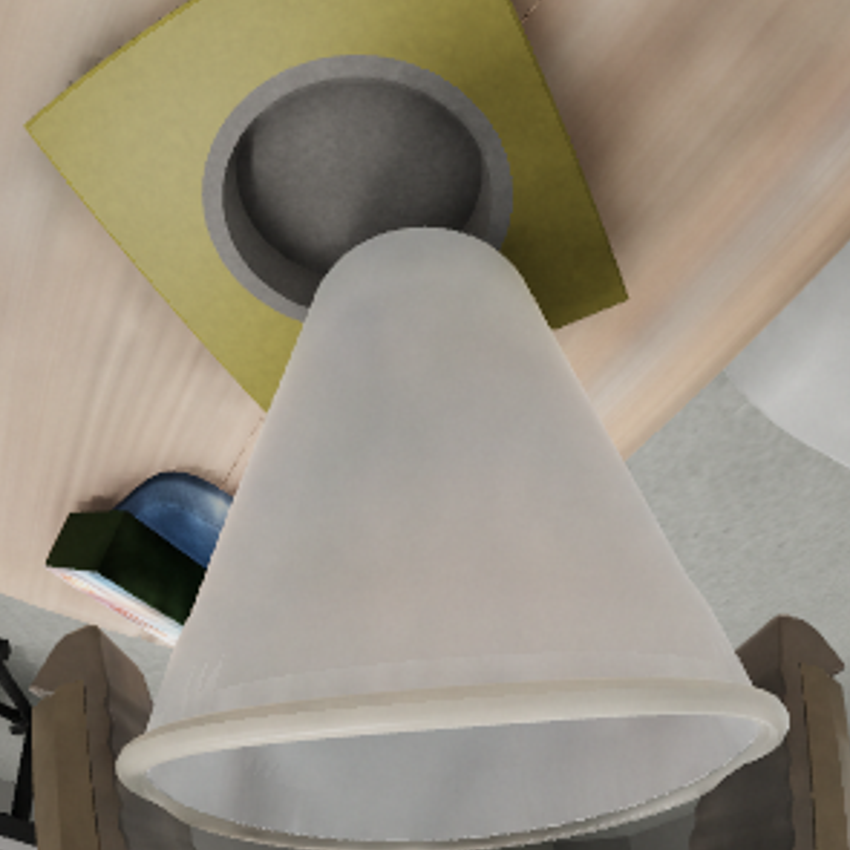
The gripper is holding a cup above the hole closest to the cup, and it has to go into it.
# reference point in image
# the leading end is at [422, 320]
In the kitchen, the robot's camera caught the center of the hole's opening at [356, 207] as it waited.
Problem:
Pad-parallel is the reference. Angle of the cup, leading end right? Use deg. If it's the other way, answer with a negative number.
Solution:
0

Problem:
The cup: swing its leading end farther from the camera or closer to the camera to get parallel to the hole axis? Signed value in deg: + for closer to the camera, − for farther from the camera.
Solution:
0

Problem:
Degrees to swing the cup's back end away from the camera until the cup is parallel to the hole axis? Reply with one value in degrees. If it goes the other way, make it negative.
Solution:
0

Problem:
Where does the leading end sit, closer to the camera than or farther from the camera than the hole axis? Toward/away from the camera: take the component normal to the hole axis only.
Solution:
farther

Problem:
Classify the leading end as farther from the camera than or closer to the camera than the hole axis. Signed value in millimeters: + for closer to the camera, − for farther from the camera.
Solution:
-33.3

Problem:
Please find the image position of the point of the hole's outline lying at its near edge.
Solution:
[350, 76]

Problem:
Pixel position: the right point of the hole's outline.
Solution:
[492, 204]

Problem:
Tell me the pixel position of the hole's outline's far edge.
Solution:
[363, 316]

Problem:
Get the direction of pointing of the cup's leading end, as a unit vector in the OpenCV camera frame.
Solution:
[-0.08, -0.67, 0.74]

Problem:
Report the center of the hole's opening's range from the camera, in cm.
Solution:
17.5 cm

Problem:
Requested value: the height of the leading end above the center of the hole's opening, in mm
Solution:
5.6

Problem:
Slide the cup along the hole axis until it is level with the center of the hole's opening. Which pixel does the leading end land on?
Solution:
[421, 308]
